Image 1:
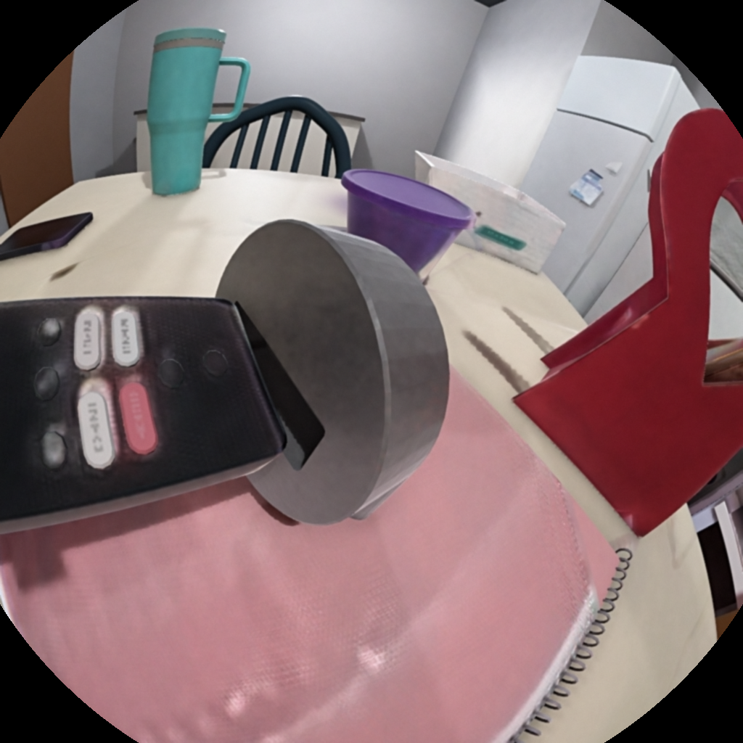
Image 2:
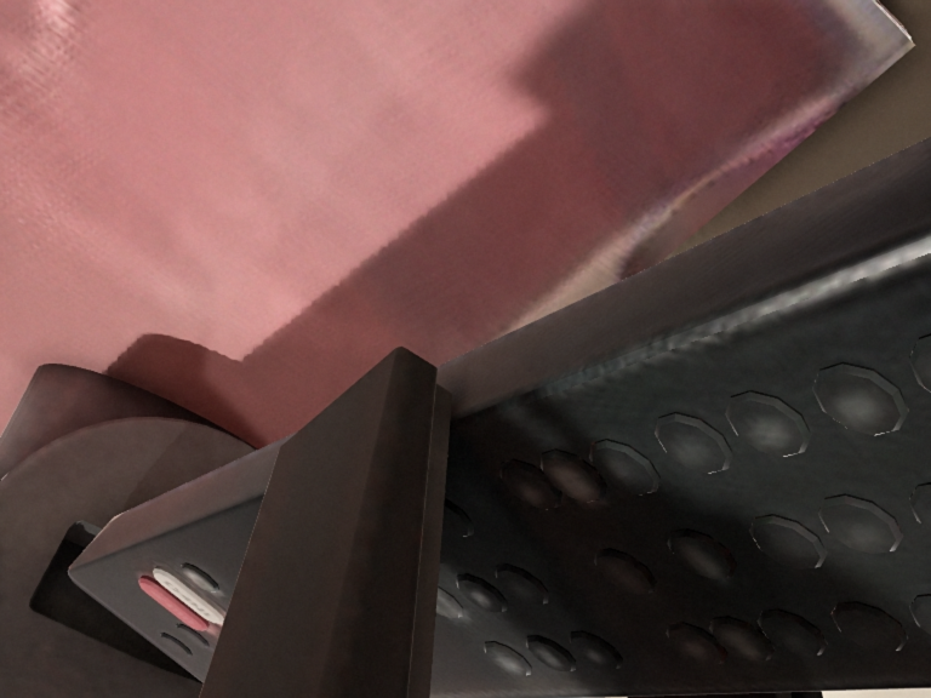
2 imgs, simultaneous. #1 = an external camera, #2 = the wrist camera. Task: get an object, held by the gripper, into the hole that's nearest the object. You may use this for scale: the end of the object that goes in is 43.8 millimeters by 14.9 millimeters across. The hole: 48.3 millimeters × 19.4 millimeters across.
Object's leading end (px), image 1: [249, 379]
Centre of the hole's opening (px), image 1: [261, 379]
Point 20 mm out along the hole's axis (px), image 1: [187, 392]
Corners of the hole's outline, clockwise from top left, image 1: [236, 296], [328, 429], [298, 476], [222, 348]
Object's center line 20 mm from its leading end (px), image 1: [172, 388]
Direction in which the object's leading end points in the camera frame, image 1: [0.63, -0.09, 0.77]
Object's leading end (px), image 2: [173, 613]
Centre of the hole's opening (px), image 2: [164, 613]
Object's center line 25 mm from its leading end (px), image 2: [228, 601]
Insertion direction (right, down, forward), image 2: [-0.59, 0.32, 0.74]
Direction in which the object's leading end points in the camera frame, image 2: [-0.60, 0.28, 0.75]
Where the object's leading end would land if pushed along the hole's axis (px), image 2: [166, 615]
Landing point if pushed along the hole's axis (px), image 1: [261, 377]

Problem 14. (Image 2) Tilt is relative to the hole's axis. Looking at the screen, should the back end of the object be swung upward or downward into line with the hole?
upward

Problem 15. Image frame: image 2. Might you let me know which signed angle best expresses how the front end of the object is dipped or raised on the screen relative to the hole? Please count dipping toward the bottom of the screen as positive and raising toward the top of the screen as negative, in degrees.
-2°

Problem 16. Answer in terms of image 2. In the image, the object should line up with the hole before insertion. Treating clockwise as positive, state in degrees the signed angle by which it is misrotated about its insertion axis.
+13°

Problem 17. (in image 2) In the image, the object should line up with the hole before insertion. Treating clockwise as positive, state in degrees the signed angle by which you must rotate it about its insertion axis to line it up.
-13°

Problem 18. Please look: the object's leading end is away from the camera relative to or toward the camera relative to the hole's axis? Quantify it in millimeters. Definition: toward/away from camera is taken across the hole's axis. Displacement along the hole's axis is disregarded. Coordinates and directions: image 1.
0 mm
